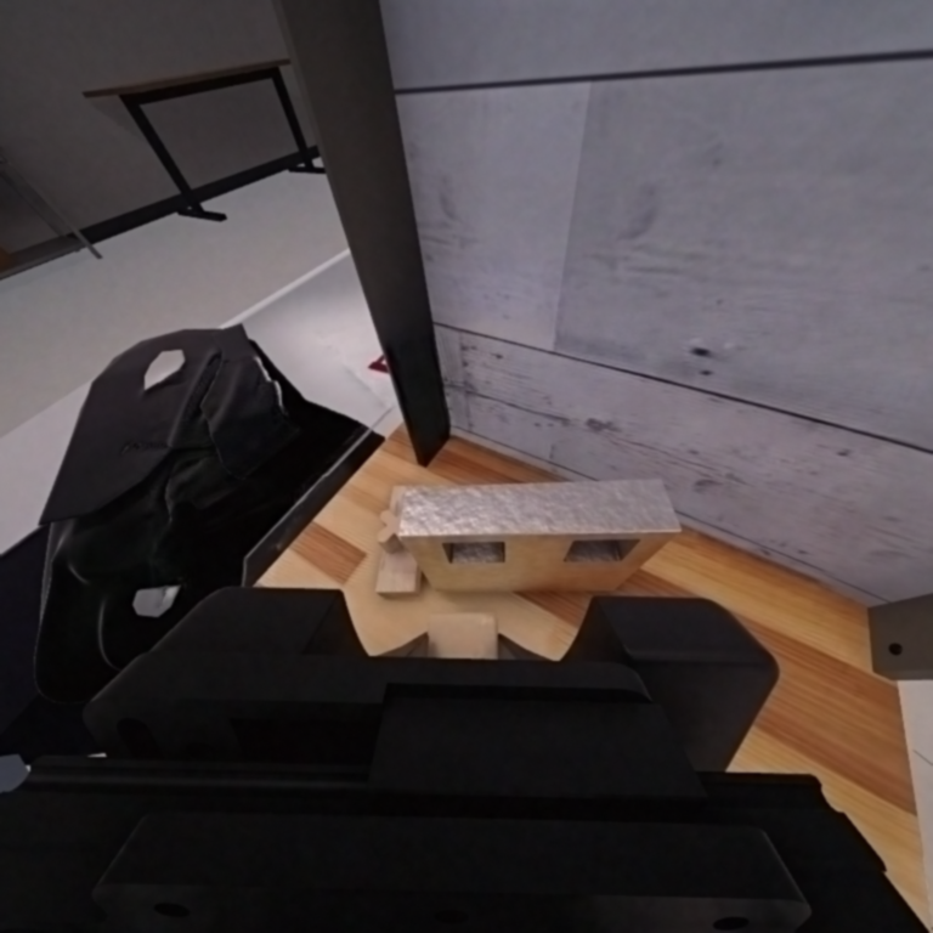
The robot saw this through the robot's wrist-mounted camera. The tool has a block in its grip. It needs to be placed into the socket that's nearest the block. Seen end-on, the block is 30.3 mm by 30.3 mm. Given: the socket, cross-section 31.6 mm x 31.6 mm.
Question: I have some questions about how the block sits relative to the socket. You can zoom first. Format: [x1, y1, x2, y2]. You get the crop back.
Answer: [380, 500, 570, 690]
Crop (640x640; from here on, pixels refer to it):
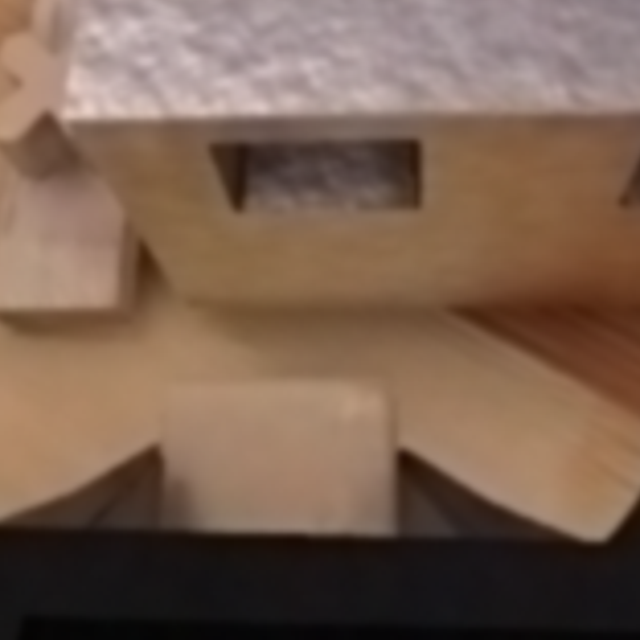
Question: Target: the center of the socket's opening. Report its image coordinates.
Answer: (320, 178)
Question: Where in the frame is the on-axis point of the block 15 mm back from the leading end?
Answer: (285, 521)
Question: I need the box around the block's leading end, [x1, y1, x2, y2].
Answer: [163, 373, 395, 418]
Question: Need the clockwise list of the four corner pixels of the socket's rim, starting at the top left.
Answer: (206, 142), (422, 138), (420, 210), (234, 212)
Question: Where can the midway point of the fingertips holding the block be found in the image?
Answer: (273, 474)
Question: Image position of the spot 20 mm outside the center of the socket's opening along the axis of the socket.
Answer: (320, 312)
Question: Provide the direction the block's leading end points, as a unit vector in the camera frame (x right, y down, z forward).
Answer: [0.02, -0.81, 0.59]
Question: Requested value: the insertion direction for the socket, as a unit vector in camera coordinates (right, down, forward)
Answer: [0.02, -0.82, 0.58]
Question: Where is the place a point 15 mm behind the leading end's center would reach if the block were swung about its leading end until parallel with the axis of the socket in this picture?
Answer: (285, 521)
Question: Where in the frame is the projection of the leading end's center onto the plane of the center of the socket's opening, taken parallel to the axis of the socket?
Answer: (291, 179)
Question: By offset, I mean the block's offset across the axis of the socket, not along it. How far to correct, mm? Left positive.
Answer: -5 mm
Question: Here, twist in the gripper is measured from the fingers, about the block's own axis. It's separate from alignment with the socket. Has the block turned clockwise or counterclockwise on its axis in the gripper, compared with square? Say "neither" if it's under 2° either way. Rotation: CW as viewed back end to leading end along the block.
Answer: Counterclockwise
